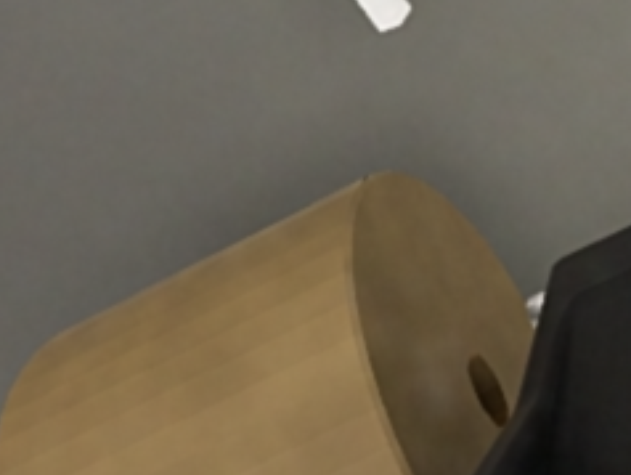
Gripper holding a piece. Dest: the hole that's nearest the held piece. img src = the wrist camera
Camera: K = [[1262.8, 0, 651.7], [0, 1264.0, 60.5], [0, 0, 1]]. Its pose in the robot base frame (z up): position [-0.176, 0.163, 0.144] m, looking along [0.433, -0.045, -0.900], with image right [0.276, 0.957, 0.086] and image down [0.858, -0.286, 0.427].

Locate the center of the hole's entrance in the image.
[488, 390]

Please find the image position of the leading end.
[534, 315]

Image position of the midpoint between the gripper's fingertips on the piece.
[618, 263]

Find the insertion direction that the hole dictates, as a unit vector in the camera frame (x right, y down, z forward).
[-0.89, 0.45, 0.13]

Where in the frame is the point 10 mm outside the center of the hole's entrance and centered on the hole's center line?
[569, 351]

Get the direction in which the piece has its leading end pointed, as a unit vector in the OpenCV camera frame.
[-0.87, 0.44, 0.23]

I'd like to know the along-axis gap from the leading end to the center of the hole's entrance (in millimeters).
7 mm

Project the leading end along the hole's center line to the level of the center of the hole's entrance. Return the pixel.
[474, 344]

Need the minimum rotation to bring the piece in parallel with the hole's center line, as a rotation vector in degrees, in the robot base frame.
[-5, -1, -3]

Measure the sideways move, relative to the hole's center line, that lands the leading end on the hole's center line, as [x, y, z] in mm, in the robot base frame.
[3.2, 0.6, 4.3]

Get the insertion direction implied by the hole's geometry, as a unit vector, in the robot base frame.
[0.19, -0.98, 0.00]

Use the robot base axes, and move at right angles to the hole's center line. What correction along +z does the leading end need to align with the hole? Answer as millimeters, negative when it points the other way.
4

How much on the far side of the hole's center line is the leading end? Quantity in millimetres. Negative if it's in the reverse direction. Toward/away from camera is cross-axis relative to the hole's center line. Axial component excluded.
2

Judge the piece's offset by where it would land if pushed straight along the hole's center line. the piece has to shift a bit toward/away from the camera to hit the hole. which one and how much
toward, 2 mm

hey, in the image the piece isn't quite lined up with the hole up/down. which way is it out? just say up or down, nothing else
up

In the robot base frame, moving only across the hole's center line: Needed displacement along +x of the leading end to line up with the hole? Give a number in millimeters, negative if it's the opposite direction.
3
